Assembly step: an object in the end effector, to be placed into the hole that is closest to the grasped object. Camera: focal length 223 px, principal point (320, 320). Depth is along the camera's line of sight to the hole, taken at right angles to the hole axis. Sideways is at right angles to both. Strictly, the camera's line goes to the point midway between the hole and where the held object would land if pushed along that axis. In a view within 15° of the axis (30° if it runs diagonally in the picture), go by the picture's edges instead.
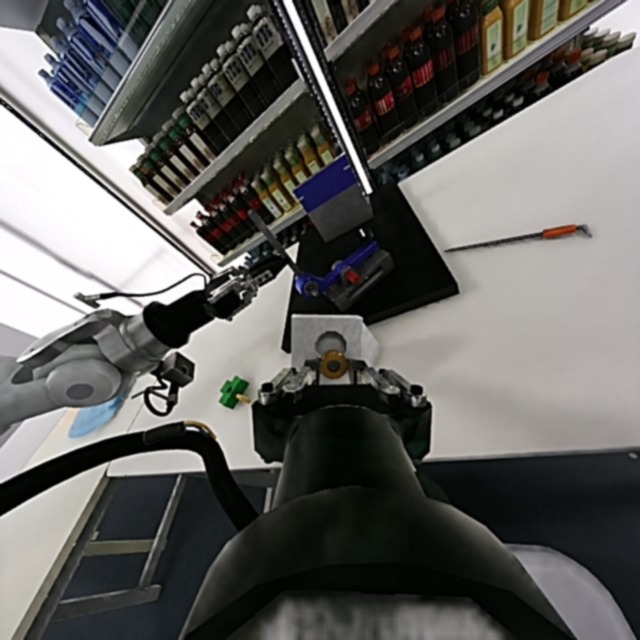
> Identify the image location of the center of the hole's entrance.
(330, 346)
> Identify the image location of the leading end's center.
(333, 362)
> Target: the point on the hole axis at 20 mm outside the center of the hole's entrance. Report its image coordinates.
(333, 351)
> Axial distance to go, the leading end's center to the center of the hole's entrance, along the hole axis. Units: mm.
Can't tell exactly at this size: probably 0 to 19 mm. A closer look would help.
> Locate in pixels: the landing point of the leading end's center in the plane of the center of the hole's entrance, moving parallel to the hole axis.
(332, 360)
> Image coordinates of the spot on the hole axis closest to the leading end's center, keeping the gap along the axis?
(331, 347)
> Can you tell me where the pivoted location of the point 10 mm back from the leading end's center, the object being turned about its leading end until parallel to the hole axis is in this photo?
(334, 365)
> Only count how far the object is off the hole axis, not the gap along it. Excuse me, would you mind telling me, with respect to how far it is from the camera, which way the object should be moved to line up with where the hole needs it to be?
Nearer the camera
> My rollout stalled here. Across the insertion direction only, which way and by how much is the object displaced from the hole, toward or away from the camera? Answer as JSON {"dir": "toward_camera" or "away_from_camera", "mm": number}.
{"dir": "away_from_camera", "mm": 15}
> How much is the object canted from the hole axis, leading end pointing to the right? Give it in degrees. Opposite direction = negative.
4
